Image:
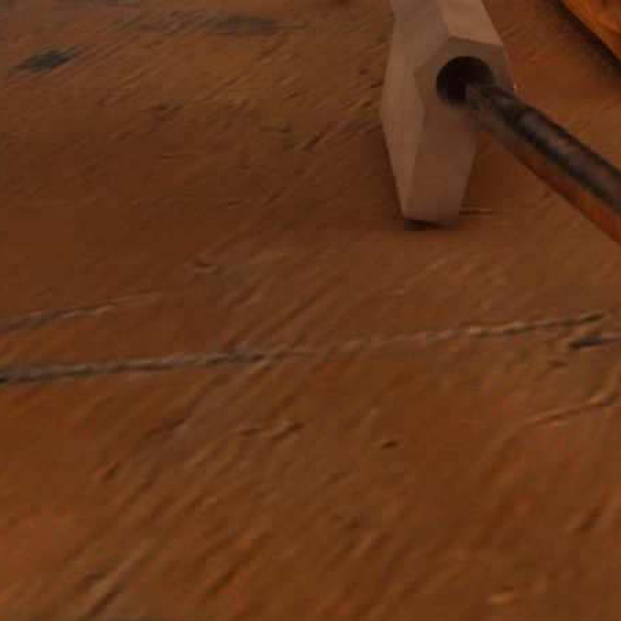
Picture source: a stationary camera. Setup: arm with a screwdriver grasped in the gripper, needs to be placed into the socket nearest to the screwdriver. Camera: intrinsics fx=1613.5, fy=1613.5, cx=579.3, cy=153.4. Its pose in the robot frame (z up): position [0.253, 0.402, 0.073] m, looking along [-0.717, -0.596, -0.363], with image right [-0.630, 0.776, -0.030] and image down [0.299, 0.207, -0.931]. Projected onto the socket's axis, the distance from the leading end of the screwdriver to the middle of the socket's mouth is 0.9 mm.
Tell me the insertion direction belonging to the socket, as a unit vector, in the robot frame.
[-0.64, -0.77, 0.00]
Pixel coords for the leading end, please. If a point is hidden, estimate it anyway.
[469, 88]
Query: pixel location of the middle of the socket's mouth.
[465, 84]
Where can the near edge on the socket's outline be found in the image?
[454, 57]
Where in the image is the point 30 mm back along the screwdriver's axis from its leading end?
[579, 174]
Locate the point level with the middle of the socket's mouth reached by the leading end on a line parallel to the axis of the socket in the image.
[468, 85]
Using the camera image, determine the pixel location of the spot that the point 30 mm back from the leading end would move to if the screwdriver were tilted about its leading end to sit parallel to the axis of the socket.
[510, 191]
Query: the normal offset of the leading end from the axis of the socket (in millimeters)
0.3 mm
